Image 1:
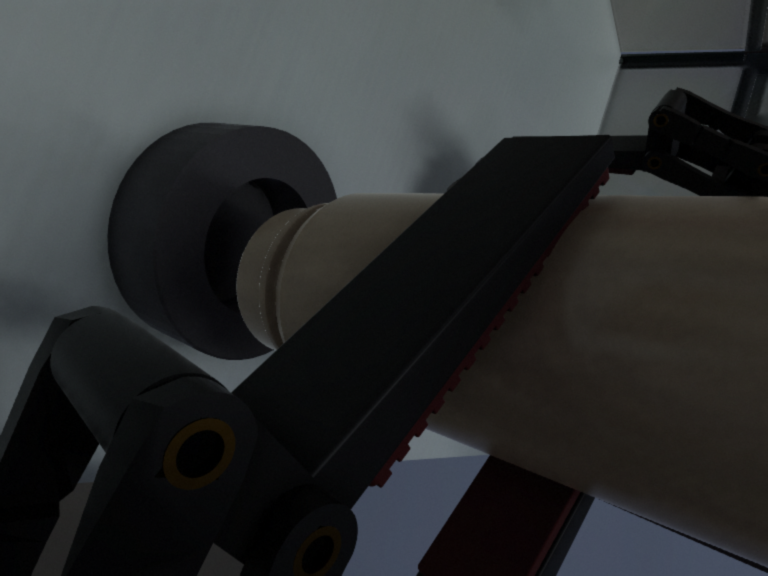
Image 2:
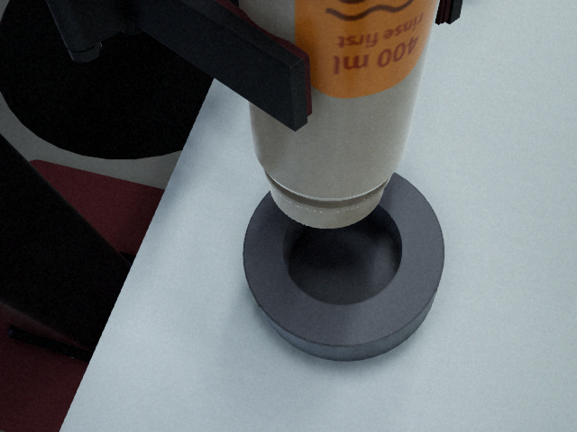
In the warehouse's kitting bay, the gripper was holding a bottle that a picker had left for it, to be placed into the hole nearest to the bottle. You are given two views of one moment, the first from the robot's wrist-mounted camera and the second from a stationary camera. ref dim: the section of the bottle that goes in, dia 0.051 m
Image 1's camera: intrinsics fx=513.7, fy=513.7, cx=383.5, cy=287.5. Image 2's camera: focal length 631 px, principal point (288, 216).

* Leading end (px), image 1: (300, 281)
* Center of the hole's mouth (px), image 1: (264, 248)
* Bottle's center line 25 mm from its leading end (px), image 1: (352, 291)
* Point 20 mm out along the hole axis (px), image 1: (301, 258)
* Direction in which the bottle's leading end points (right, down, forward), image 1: [-0.73, -0.13, 0.68]
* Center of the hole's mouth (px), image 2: (341, 247)
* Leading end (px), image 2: (326, 180)
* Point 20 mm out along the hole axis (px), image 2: (339, 229)
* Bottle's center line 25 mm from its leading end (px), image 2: (328, 141)
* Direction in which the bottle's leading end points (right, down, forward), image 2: [0.01, 0.53, 0.84]
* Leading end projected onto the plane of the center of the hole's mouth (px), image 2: (331, 216)
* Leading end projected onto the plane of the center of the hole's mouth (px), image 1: (230, 259)

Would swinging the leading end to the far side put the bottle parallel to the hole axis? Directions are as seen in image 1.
No

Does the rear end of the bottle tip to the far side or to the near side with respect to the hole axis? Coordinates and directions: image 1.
Near side

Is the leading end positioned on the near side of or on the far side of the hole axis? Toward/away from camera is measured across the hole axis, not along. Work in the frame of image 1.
Near side

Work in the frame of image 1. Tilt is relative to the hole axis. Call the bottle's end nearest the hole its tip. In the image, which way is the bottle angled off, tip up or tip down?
Tip down

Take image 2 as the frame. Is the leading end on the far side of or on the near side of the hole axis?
Far side

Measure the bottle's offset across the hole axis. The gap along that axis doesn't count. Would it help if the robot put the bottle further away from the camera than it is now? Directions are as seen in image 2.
No
